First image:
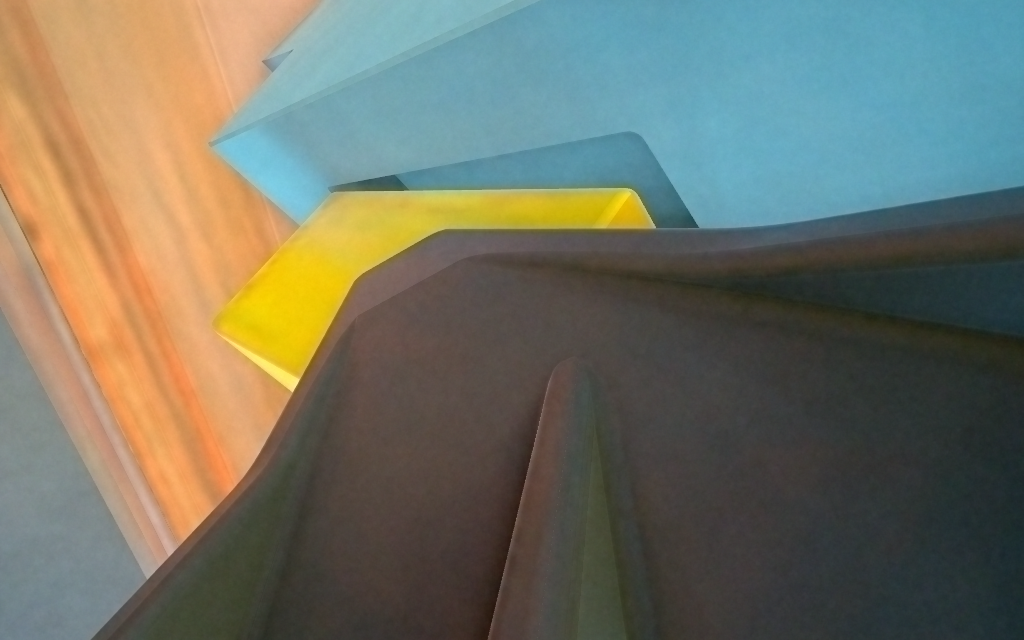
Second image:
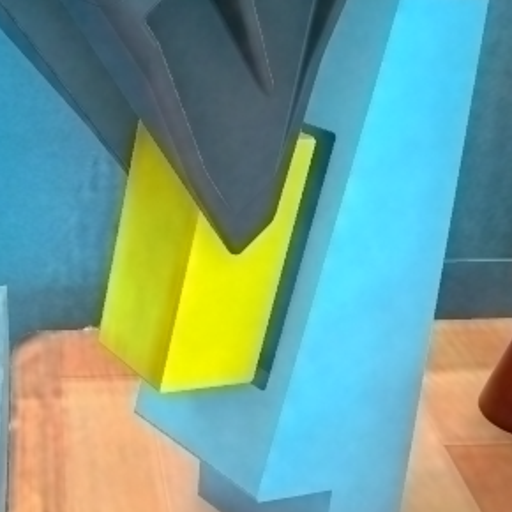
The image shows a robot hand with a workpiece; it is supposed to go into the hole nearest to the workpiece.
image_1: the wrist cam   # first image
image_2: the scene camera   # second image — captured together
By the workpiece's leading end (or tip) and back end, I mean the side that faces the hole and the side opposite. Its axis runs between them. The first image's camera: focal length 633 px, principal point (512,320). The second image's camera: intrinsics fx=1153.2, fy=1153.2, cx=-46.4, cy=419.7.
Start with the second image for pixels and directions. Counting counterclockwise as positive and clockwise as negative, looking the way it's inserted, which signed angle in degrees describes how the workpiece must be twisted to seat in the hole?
2°
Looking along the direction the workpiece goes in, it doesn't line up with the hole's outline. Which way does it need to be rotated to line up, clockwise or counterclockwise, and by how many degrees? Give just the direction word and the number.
counterclockwise 2
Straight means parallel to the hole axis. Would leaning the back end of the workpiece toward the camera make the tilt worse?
No
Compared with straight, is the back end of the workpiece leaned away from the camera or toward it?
Away from the camera
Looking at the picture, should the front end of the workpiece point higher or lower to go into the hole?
lower
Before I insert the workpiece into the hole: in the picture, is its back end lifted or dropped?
Dropped
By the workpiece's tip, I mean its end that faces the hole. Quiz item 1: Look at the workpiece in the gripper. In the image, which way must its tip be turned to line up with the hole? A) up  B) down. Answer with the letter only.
B
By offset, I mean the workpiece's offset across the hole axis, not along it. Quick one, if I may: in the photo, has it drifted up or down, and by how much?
Up, 1 mm
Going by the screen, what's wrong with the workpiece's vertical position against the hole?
It's high
